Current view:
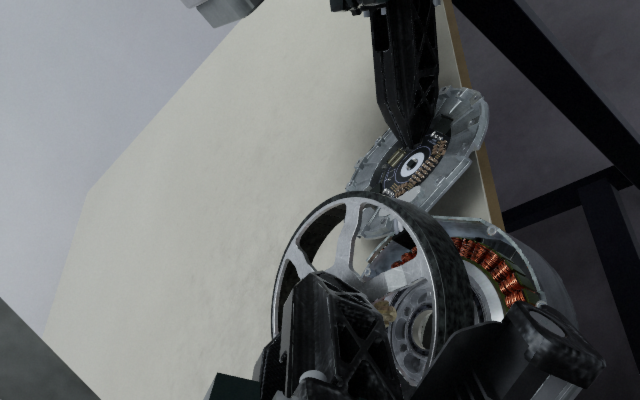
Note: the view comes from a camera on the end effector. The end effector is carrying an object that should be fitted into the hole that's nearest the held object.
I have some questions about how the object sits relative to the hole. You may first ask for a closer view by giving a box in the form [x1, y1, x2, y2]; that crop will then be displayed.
[350, 280, 470, 400]
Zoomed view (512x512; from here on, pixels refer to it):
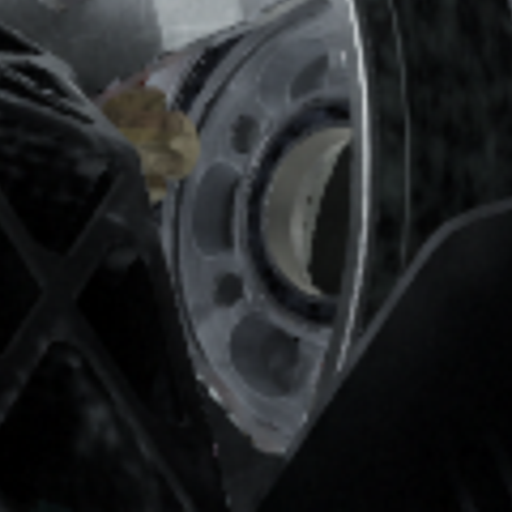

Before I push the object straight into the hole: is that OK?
Not yet. Tilt the object's back end 11° toward the top of the picture and 3° away from the viewer, pivoting on its leading end. Shift the object 6.0 mm toward the viewer. Then slide it straight in.

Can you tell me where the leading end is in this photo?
(173, 145)

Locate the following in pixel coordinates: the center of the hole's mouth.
(331, 210)

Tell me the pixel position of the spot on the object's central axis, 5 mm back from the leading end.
(135, 143)

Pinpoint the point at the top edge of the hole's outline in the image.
(354, 129)

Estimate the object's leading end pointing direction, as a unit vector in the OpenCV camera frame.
[0.76, 0.18, 0.63]

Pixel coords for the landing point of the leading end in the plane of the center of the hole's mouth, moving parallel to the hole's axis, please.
(284, 183)

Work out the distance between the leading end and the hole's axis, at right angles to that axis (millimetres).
6.1
